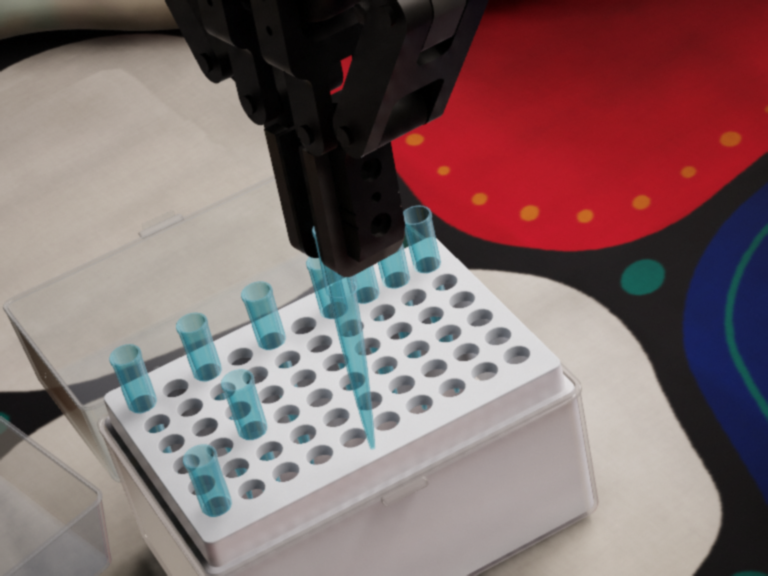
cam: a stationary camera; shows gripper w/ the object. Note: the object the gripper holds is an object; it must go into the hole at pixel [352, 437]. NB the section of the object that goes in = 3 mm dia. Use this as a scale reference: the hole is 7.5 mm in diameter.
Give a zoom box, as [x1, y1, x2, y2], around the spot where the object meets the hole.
[290, 390, 450, 550]
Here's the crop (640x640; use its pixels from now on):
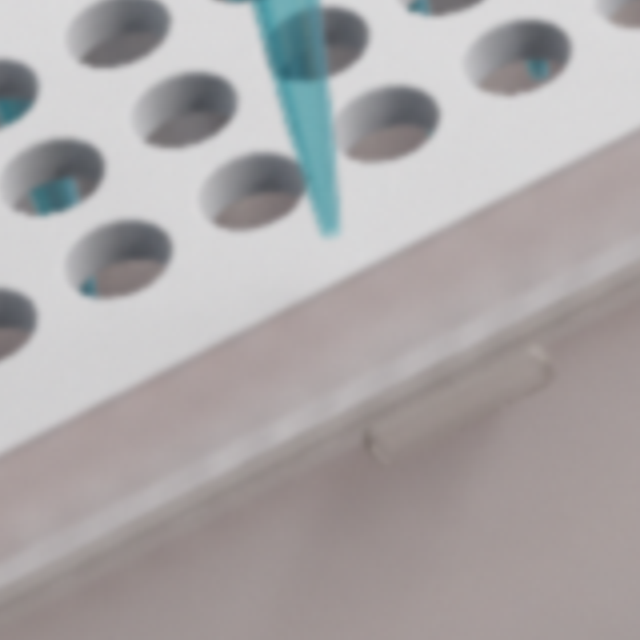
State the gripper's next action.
Swing the object's back end 3° left and 5° towards the camera, pivoting on its leading end. Move the object 4.5 mm left and 10.3 mm away from the camera. Then slide it straight in.
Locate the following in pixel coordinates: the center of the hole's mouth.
(250, 190)
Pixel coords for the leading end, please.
(331, 232)
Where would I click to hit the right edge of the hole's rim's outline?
(304, 175)
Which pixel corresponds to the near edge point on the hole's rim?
(260, 225)
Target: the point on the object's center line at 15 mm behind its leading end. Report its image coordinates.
(296, 55)
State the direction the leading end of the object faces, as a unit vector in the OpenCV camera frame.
[0.15, 0.83, 0.54]
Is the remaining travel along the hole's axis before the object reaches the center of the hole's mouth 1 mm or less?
No
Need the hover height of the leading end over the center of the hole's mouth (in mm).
3.5 mm
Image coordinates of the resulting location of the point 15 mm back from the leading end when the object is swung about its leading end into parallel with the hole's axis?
(287, 69)
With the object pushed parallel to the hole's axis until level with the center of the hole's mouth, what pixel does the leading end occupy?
(341, 269)
